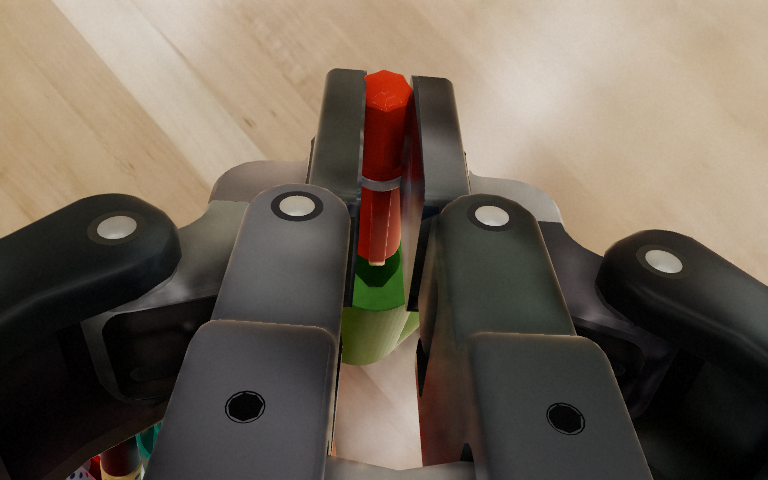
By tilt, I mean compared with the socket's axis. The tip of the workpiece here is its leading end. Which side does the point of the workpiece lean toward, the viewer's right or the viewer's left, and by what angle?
The viewer's right, 5°

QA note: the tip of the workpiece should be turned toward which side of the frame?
Left

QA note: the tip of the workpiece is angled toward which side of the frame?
Right

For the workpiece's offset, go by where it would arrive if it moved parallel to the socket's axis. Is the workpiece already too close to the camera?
Yes

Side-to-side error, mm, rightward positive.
-1 mm

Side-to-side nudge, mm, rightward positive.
1 mm

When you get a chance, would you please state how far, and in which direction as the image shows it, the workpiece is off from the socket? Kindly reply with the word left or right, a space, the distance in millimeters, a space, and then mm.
left 1 mm
